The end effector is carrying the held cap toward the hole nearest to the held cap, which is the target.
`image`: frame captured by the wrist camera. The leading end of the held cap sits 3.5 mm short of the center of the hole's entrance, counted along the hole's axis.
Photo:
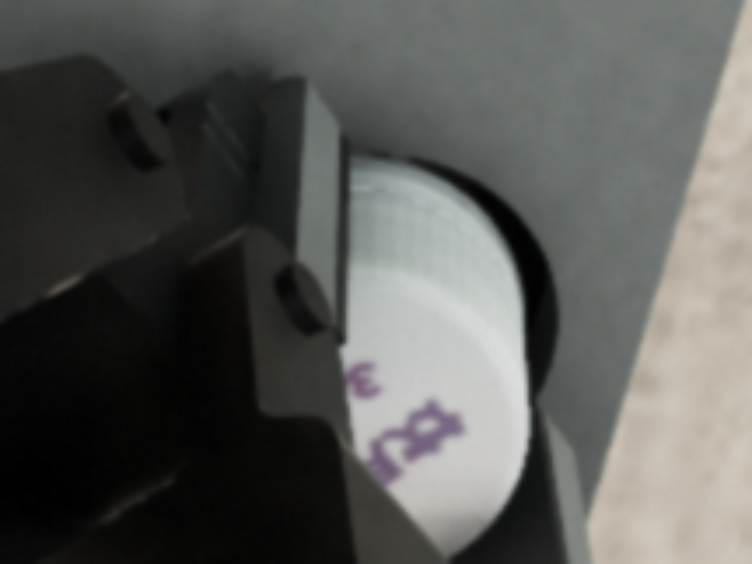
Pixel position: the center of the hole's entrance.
(367, 327)
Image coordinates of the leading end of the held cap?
(345, 314)
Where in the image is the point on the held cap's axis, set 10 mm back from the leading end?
(345, 374)
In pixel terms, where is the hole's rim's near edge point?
(363, 152)
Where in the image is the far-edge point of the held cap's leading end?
(350, 466)
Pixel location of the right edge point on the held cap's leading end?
(523, 309)
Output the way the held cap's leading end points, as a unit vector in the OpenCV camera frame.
[-0.04, -0.35, 0.94]
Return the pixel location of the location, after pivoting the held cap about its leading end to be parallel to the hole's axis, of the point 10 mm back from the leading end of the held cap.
(346, 373)
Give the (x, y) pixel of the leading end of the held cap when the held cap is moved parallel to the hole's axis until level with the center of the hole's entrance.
(345, 294)
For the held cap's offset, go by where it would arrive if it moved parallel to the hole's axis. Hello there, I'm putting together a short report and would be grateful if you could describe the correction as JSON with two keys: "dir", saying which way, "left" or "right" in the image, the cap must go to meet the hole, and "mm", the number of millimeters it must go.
{"dir": "right", "mm": 2}
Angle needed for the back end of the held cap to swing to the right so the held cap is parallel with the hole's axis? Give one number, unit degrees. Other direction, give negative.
1
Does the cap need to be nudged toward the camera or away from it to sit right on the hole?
Away from it
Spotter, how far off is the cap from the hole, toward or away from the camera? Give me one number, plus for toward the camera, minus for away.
+3 mm
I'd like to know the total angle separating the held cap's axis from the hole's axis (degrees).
1
